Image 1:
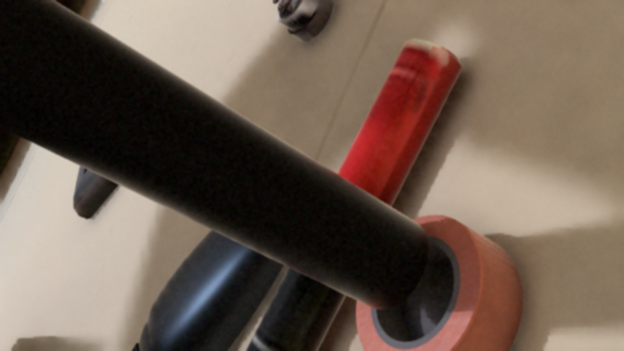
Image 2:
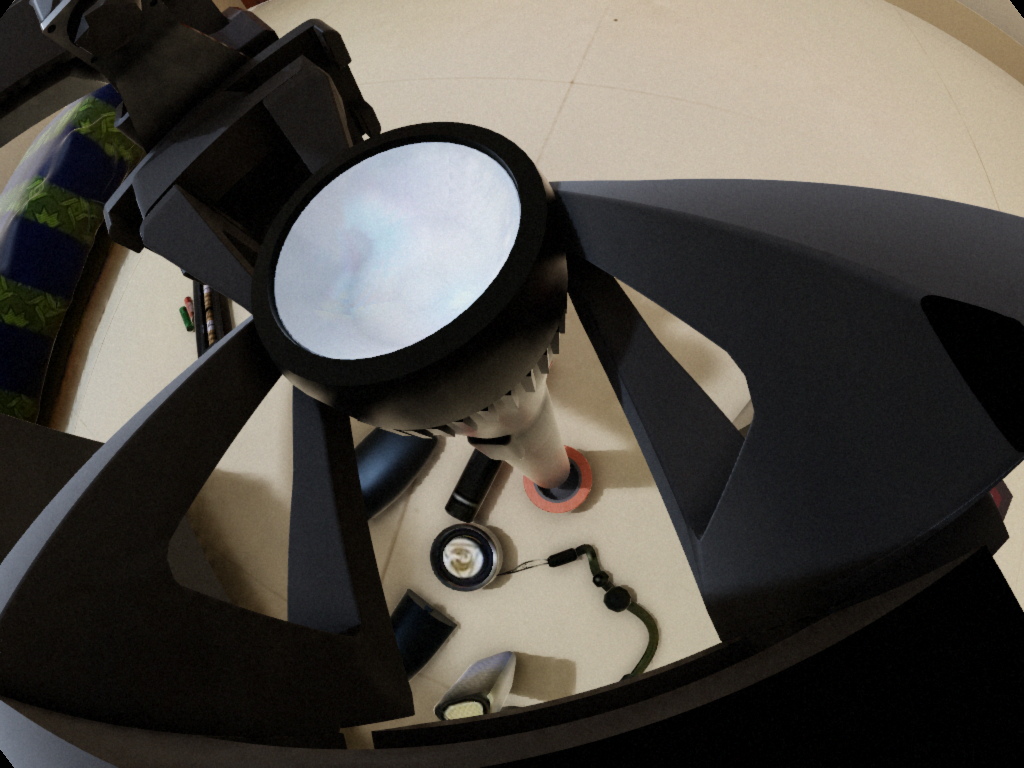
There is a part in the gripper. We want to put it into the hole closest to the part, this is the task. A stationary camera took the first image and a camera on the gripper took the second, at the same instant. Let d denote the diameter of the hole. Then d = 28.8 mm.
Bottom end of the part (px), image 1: (392, 264)
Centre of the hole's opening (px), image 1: (412, 290)
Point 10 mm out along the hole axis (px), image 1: (388, 279)
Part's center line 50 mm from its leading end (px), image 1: (256, 189)
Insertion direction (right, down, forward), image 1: [0.75, 0.41, 0.52]
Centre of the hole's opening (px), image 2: (557, 478)
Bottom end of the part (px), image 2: (549, 468)
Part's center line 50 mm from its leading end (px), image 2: (541, 457)
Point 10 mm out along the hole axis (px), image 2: (556, 477)
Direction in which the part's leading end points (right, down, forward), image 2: [0.17, 0.31, 0.94]
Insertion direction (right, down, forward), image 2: [0.18, 0.28, 0.94]
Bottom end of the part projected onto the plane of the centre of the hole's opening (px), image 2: (550, 468)
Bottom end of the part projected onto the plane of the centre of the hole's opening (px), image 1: (403, 269)
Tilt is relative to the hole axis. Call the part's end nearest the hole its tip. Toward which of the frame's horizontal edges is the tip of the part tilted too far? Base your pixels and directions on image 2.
Toward the bottom edge
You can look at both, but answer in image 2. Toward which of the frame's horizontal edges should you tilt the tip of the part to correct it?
Toward the top edge
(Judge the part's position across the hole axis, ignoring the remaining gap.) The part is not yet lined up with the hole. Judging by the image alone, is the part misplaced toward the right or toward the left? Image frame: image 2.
Toward the left
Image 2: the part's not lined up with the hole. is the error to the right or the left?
to the left
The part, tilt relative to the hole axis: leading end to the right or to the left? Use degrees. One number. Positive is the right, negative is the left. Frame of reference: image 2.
-0.3
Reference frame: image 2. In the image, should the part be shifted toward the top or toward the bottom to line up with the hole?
Toward the bottom
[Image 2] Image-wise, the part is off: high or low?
High
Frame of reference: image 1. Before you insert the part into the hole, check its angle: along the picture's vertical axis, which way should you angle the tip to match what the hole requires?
Up
